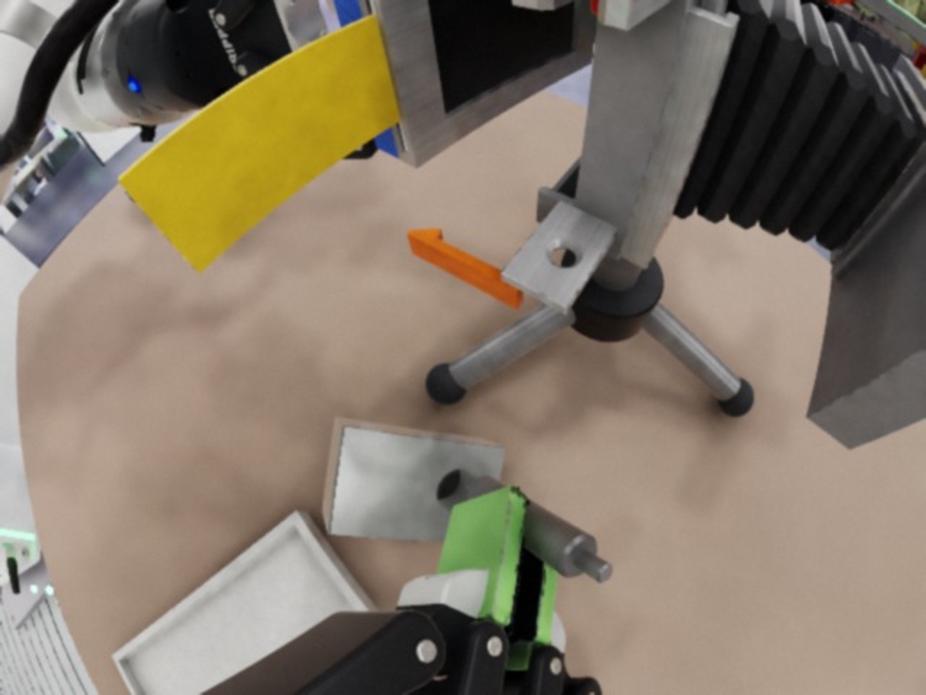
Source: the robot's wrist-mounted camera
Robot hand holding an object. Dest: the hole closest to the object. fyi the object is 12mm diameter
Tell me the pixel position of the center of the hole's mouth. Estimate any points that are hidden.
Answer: (460, 492)

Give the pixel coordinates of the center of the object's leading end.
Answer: (470, 482)

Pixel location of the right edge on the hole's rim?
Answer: (482, 489)

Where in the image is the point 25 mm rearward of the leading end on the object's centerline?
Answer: (506, 508)

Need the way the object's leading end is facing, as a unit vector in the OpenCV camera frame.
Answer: [-0.42, -0.04, 0.91]

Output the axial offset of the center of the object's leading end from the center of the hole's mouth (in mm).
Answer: 4.9

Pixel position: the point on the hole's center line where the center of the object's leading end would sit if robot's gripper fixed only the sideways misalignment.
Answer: (465, 496)

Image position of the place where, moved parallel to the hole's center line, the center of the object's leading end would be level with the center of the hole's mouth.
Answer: (465, 479)

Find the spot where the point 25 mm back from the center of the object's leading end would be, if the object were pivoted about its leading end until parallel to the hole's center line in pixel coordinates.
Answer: (504, 502)

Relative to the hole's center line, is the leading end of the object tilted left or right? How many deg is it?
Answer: 1.8° left

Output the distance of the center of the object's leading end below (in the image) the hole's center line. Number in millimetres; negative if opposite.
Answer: -4.8

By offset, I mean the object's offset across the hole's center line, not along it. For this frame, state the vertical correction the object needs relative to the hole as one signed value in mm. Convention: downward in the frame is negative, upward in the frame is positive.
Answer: -4.8 mm

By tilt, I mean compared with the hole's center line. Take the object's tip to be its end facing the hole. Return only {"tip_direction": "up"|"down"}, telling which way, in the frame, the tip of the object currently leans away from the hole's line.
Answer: {"tip_direction": "up"}

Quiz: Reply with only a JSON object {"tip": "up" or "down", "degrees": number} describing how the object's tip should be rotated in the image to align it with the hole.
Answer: {"tip": "down", "degrees": 4.8}
